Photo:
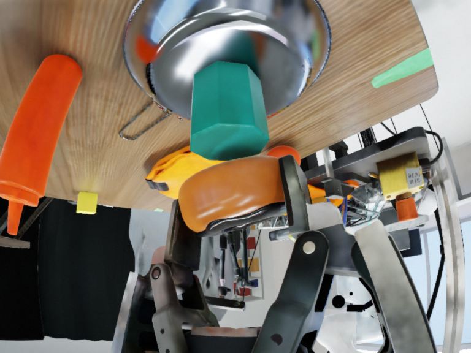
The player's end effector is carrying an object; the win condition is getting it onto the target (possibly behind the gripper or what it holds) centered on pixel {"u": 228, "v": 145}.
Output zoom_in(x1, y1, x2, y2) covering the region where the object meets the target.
zoom_in(170, 90, 320, 240)
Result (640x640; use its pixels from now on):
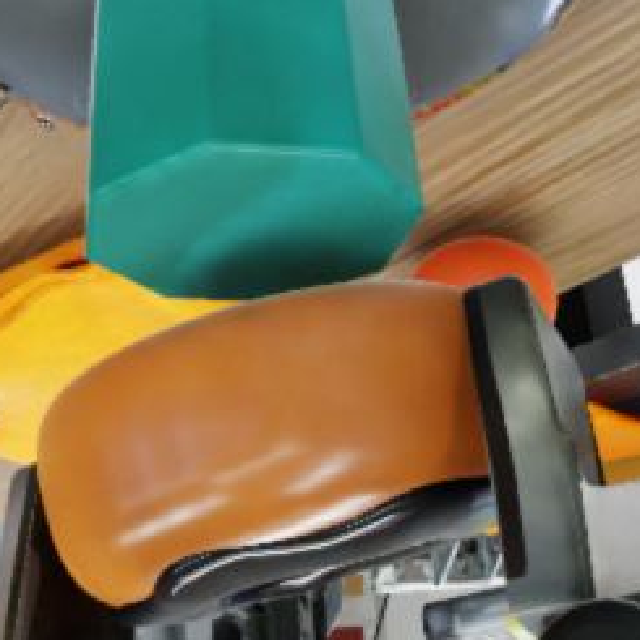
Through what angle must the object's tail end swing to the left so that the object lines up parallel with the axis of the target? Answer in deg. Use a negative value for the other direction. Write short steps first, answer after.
Leading end at [261, 361]
20 mm back along its center line: [300, 515]
If it were straight, that would be at [270, 518]
The difference has a component of 31.1 px to the right
At about 8.33 px/mm, that's 31.1 / 8.33 = 3.7 mm
Its tail end leans asin(3.7 / 20) = 11° that way, so its leading end points to the left
So: 11
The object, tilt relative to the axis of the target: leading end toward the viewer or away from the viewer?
toward
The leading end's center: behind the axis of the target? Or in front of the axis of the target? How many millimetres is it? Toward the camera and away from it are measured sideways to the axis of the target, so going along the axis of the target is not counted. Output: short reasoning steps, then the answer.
Leading end at [261, 361], target at [249, 238]
Gap along the axis ≈ 9.7 mm
Pushed straight on, it lands at [257, 290]
Its miss has a component of 52.5 px away from the viewer
Scale that way ≈ 3.54 px/mm
Offset = 52.5 / 3.54 = 14.8 mm
So: behind, 14.8 mm
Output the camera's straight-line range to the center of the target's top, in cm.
10.9 cm
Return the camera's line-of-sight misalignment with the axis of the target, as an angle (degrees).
63 degrees
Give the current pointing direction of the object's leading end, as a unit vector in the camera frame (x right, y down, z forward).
[-0.24, -0.94, 0.25]
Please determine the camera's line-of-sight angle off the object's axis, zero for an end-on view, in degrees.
75 degrees
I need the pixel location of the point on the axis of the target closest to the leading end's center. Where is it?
[253, 316]
